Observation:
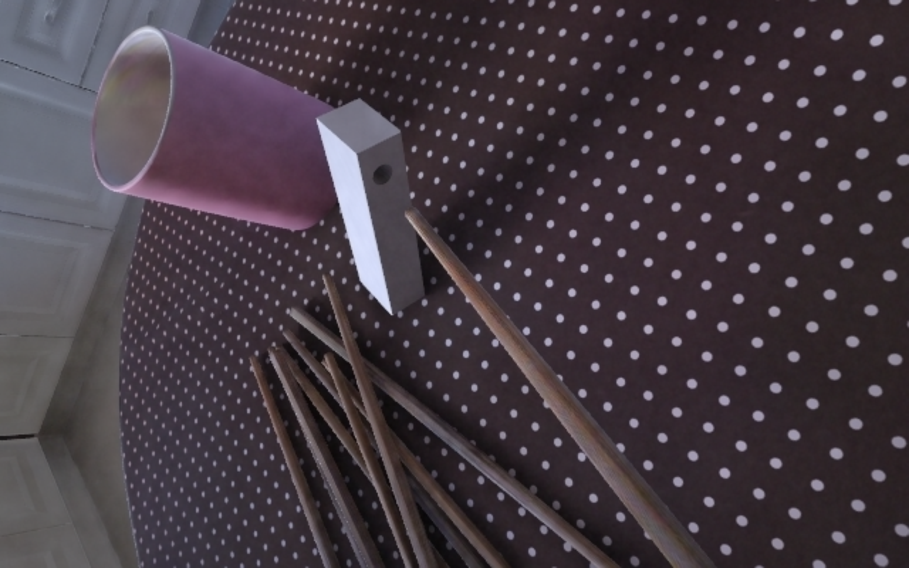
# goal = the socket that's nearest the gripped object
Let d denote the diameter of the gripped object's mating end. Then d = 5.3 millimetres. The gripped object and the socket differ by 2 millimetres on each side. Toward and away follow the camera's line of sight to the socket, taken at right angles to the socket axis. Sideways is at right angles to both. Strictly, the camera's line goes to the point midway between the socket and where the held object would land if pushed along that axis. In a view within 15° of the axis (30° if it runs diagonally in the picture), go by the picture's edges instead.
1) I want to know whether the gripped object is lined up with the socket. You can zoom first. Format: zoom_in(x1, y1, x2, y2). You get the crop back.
zoom_in(340, 120, 490, 270)
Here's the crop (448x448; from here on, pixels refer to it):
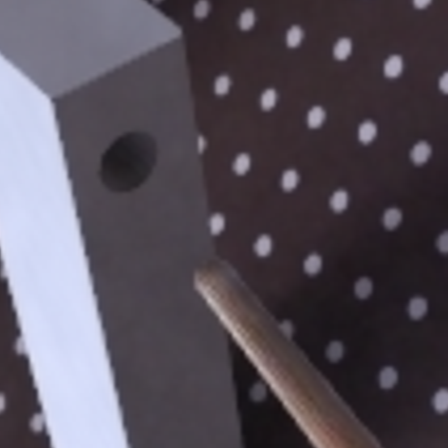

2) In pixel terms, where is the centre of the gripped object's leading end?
(211, 273)

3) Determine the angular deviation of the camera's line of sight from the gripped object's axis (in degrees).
45

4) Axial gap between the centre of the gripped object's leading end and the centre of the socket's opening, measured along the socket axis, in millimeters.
25 mm

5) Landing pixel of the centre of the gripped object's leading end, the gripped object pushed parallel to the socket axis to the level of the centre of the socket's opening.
(103, 175)

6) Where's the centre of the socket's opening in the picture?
(129, 162)

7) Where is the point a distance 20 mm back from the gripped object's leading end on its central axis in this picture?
(286, 368)

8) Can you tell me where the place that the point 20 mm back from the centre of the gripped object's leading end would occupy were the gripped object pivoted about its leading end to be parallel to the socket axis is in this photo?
(307, 361)

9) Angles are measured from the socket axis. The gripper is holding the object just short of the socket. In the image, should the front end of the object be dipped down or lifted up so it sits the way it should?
down

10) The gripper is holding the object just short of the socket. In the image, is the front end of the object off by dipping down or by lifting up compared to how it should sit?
up

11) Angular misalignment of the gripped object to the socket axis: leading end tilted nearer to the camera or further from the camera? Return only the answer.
further

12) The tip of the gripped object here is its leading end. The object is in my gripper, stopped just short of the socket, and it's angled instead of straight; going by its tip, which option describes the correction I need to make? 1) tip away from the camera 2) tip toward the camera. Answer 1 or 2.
2

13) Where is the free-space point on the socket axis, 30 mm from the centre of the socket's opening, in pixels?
(261, 279)

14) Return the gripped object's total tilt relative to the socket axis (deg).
9
